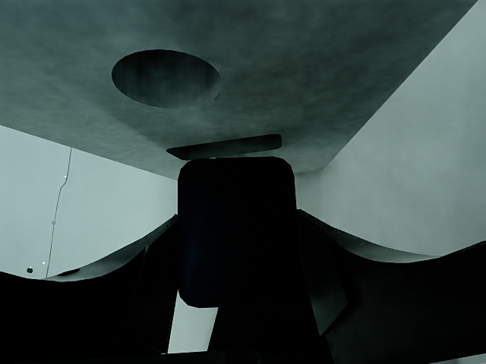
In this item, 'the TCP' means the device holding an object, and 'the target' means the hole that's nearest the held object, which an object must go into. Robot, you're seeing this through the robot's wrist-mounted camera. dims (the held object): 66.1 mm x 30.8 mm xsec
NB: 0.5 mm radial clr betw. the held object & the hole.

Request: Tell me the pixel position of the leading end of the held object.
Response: (235, 161)

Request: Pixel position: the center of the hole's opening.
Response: (226, 149)

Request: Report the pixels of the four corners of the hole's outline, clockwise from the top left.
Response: (161, 149), (281, 132), (281, 148), (184, 161)

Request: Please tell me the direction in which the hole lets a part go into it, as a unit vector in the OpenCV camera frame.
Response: [-0.09, -0.99, 0.15]

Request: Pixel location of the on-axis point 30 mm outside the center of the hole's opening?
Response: (230, 198)

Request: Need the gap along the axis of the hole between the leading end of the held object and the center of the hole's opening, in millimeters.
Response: 8 mm

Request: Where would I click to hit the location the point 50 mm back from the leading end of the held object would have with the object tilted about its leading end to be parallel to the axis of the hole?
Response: (243, 244)

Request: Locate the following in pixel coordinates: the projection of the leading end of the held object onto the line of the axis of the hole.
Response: (227, 161)

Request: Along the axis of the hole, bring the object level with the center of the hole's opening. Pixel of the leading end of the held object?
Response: (234, 149)

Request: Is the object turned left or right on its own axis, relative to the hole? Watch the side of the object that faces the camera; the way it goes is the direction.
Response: Right

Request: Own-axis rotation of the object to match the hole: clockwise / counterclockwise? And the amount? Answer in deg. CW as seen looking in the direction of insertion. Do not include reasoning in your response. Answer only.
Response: Counterclockwise, 10°

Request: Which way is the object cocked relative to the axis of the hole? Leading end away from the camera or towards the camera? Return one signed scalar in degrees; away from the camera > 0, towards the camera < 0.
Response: 1

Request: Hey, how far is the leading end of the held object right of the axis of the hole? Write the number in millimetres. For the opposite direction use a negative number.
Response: 5

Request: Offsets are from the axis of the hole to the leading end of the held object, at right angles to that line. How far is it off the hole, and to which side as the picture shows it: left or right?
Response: 5 mm to the right

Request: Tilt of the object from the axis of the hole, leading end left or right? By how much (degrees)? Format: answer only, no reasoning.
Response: Right, 3°

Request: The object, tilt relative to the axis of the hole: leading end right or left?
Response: Right
